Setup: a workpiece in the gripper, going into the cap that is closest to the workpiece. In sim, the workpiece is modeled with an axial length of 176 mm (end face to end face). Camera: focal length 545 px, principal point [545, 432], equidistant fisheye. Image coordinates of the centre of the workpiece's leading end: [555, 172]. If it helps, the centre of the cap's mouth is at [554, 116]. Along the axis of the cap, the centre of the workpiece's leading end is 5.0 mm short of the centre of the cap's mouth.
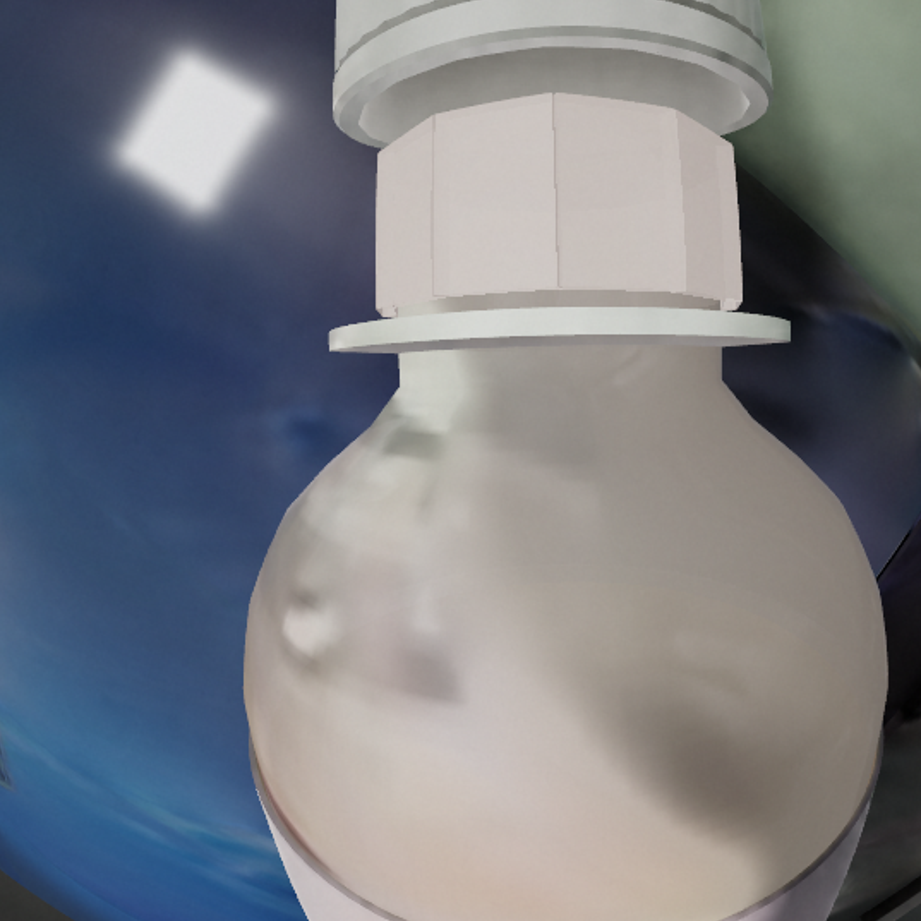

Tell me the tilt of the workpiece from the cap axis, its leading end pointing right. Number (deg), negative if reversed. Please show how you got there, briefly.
Leading end at [555, 172]
50 mm back along its center line: [565, 670]
If it were straight, that would be at [574, 627]
The difference has a component of 9.0 px left
At about 8.88 px/mm, that's 9.0 / 8.88 = 1.0 mm
Its tail end leans asin(1.0 / 50) = 1° that way, so its leading end points right
Final answer: 1
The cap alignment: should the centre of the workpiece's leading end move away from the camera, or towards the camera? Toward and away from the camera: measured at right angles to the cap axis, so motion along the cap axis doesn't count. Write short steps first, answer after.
Leading end at [555, 172], cap at [554, 116]
Gap along the axis ≈ 5.0 mm
Pushed straight in, it lands at [553, 121]
Its miss has a component of 5.3 px away from the camera
Scale that way ≈ 2.67 px/mm
Offset = 5.3 / 2.67 = 2.0 mm
Final answer: towards
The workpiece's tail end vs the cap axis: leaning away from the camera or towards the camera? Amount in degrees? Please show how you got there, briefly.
If it were straight, the workpiece would be seen about 81° from end-on
It's seen about 71° from end-on
Its tail end leans 81 - 71 = 10° towards the camera, so its leading end points away from the camera
Final answer: towards, 10°
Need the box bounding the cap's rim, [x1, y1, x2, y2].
[361, 45, 749, 153]
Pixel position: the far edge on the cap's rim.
[556, 153]
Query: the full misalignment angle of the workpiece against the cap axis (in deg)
10°
